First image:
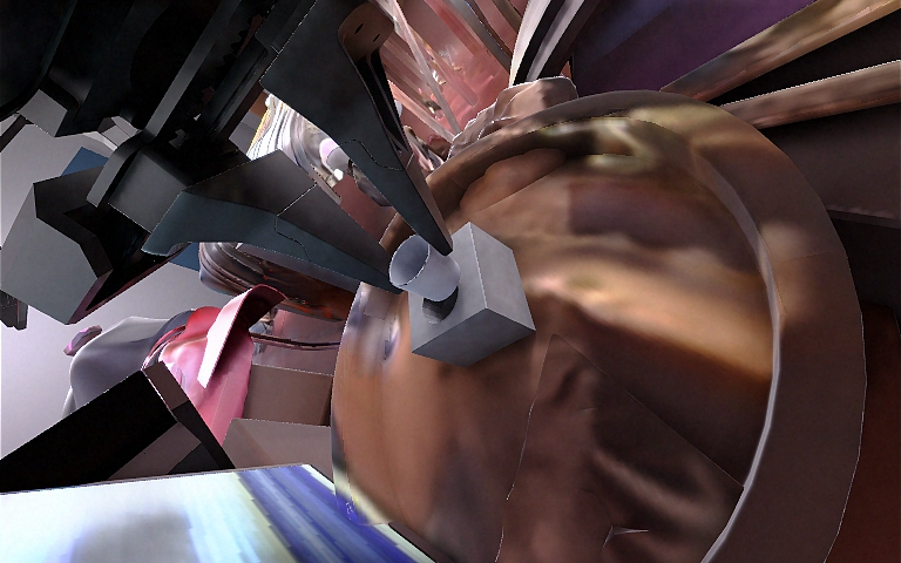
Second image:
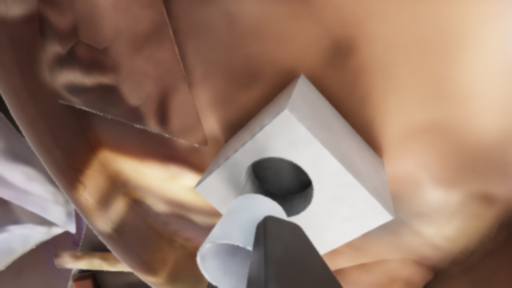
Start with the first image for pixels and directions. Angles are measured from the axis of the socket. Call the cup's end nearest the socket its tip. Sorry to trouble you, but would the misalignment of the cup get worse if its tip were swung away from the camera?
Yes
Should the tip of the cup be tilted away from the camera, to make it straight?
No
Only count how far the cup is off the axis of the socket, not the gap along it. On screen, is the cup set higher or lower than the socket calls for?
higher
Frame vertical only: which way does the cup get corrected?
Toward the bottom
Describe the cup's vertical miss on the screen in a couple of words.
Too far up
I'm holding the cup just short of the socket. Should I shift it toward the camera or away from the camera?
I should shift it away from the camera.
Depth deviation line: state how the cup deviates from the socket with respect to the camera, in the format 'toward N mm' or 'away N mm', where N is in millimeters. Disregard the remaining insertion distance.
toward 4.4 mm
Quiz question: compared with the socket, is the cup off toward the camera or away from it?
Toward it
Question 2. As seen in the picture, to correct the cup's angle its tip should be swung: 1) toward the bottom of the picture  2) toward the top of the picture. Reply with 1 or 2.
2
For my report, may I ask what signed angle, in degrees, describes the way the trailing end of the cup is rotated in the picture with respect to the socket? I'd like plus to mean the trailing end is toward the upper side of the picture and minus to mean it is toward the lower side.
+4°
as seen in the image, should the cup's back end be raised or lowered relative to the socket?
it should be lowered.
